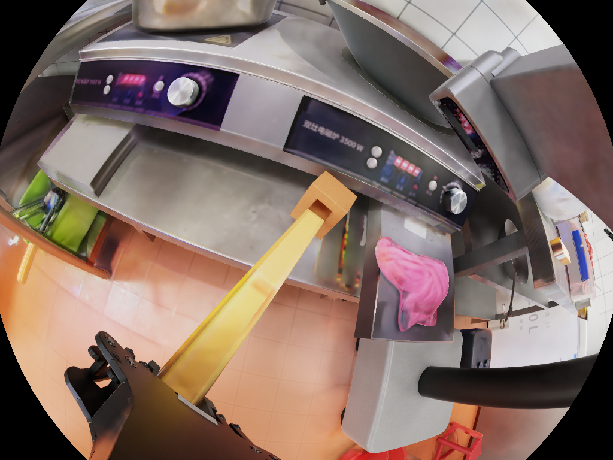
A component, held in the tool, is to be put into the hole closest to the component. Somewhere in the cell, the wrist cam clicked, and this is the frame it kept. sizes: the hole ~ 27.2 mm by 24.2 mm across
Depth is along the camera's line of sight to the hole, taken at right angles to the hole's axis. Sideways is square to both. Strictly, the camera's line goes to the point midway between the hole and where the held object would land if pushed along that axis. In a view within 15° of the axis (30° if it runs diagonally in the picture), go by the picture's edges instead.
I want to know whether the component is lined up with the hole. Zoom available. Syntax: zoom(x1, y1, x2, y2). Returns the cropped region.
zoom(250, 160, 360, 270)
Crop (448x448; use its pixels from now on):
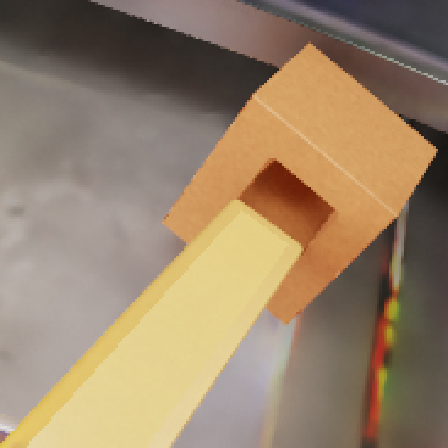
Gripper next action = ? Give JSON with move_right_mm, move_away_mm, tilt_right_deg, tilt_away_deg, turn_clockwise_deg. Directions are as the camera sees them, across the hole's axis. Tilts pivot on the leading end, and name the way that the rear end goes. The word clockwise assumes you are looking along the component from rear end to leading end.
{"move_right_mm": 0.6, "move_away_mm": -1.6, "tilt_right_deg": 0, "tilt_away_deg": 4, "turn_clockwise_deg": 5}
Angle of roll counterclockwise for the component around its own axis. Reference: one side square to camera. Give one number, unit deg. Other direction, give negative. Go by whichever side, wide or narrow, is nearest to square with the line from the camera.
+3
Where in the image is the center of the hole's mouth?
(285, 208)
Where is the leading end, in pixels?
(252, 245)
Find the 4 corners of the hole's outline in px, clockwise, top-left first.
(271, 155), (341, 213), (299, 258), (233, 203)
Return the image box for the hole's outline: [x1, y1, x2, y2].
[233, 155, 341, 258]
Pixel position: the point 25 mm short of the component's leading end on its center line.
(217, 290)
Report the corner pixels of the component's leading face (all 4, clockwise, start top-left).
(235, 194), (305, 244), (269, 294), (202, 246)
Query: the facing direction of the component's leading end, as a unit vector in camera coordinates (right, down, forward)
[0.40, -0.52, 0.75]
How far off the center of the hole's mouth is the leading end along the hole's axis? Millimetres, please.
21 mm
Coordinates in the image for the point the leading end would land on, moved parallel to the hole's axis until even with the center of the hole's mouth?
(281, 210)
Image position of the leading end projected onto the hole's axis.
(257, 243)
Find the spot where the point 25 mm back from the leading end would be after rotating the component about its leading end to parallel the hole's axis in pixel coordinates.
(213, 294)
